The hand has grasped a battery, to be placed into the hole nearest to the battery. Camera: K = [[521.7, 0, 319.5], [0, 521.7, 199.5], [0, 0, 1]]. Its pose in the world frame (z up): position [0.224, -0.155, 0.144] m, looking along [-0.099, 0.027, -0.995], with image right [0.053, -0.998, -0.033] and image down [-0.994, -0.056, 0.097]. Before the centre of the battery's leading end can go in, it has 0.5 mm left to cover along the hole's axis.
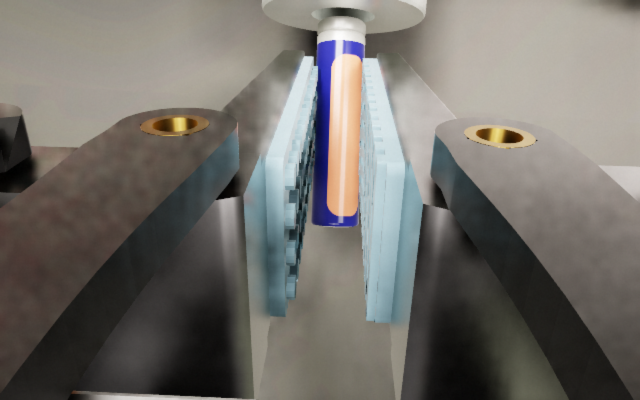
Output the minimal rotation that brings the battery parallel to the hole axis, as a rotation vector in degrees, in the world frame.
[0, -4, -1]

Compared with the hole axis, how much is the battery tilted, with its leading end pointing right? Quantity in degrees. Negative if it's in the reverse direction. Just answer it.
-1.2

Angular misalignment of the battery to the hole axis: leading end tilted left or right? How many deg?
Left, 1.2°

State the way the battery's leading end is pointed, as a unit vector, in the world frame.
[1.00, 0.02, -0.07]

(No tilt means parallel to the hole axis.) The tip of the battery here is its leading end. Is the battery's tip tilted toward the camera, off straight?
No.

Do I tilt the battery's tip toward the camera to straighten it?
Yes.

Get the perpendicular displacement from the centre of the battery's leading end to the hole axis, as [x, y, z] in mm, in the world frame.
[0.0, -0.2, 0.0]

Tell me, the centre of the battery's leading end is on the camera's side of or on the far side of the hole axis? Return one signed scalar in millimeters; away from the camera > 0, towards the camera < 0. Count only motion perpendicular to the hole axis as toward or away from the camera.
0
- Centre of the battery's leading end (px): [341, 18]
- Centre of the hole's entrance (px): [343, 16]
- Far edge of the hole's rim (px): [342, 23]
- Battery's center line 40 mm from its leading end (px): [335, 204]
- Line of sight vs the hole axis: 76.1°
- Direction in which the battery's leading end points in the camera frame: [0.03, -1.00, -0.03]
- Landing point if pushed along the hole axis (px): [342, 16]
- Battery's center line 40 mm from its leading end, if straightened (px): [331, 203]
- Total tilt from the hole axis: 4.1°
